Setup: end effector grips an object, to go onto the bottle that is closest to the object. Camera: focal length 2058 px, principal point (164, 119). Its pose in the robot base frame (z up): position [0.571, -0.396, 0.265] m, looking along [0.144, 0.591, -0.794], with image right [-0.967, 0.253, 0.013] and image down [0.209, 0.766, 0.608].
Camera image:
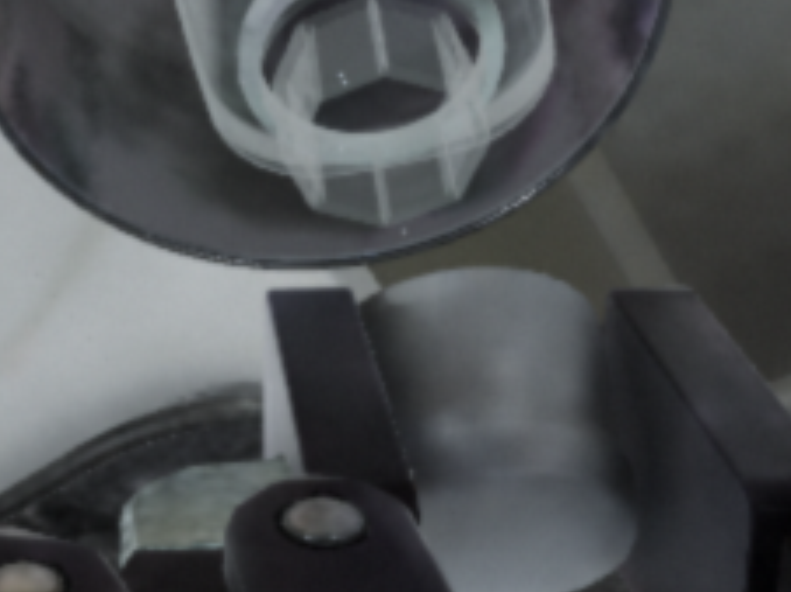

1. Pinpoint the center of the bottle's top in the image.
(385, 148)
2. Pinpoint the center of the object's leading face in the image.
(460, 344)
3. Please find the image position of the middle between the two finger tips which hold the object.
(464, 389)
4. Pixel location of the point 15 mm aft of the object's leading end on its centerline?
(486, 505)
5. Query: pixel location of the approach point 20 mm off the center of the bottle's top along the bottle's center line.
(410, 305)
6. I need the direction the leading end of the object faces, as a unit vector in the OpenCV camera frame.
[-0.05, -0.78, 0.63]
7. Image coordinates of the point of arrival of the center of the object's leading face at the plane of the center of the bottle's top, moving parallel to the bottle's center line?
(439, 228)
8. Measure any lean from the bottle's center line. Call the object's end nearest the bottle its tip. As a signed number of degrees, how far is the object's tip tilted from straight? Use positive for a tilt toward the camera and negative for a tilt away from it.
+14°
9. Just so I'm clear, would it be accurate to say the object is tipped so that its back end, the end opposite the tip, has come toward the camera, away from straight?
No
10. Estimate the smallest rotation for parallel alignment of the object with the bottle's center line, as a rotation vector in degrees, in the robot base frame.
[14, -2, 0]
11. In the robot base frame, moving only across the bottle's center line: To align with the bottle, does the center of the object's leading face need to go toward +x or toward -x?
+x
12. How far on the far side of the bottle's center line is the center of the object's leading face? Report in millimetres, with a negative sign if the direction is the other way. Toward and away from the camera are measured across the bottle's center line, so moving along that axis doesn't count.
10.1
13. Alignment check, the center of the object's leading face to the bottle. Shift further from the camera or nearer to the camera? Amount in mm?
nearer, 10.1 mm
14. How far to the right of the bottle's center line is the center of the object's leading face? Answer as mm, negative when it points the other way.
3.5
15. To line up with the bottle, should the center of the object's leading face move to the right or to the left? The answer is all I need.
left
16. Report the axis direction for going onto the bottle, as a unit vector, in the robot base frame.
[0.00, 0.00, -1.00]
